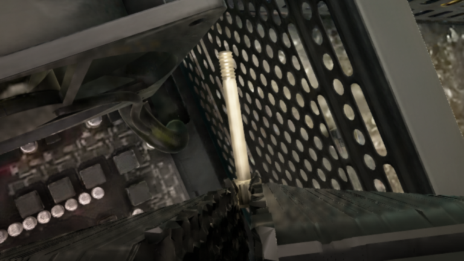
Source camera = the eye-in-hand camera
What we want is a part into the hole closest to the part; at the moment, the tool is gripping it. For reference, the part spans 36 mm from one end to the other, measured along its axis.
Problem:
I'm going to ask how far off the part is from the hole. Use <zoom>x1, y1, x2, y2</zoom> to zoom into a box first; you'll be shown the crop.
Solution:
<zoom>150, 0, 410, 260</zoom>
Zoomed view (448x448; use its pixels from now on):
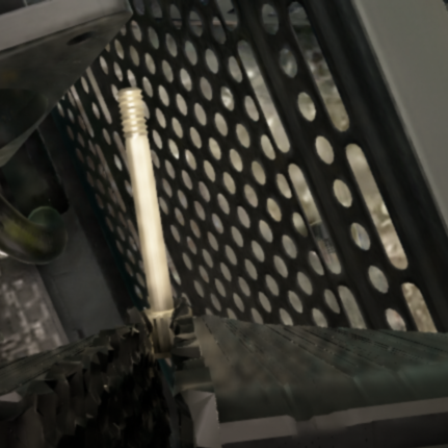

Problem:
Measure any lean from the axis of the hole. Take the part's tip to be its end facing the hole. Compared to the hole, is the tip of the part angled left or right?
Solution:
Right.

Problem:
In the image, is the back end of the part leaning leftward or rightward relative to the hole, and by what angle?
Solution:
Leftward, 14°

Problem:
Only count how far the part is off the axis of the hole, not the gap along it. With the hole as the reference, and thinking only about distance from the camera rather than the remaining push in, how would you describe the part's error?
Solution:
Further from the camera than the target

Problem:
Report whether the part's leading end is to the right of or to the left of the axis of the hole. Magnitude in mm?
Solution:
right, 3.2 mm

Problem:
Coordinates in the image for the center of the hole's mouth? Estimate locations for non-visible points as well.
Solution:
(81, 37)

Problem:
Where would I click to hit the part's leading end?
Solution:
(128, 88)

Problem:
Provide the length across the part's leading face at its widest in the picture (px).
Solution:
26 px

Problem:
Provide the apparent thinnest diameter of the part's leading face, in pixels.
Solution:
3 px

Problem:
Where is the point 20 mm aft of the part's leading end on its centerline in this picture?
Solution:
(151, 236)

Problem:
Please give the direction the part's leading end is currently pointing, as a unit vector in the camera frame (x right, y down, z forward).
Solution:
[-0.15, -0.99, -0.03]

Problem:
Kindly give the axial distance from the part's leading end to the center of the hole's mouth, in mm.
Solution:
8.4 mm
